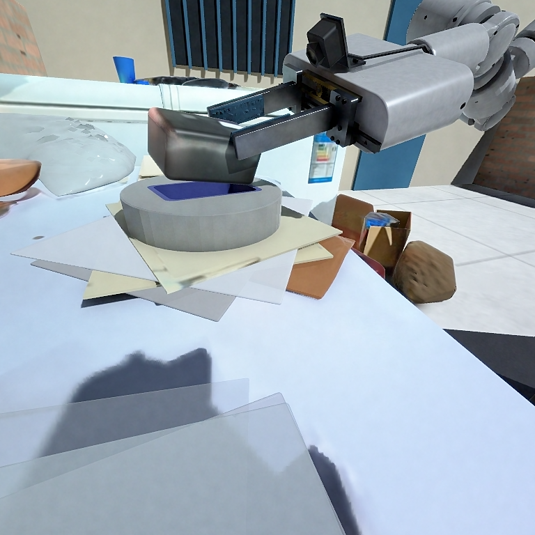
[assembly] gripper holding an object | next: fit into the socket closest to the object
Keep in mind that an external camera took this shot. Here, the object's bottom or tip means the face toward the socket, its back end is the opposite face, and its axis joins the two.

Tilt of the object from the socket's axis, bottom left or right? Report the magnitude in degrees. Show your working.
Bottom at (202, 171)
30 mm back along its center line: (207, 137)
If it were straight, that would be at (199, 134)
The difference has a component of 8.1 px right
At about 1.22 px/mm, that's 8.1 / 1.22 = 6.6 mm
Its back end leans asin(6.6 / 30) = 13° that way, so its bottom points left
So: left, 13°
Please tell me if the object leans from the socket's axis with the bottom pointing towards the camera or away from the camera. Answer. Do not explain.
away
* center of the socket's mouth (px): (205, 188)
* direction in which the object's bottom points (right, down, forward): [-0.31, 0.71, 0.63]
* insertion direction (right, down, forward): [-0.05, 0.85, 0.53]
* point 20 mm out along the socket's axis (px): (204, 166)
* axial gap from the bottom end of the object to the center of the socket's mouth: 15.5 mm
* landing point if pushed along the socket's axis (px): (203, 189)
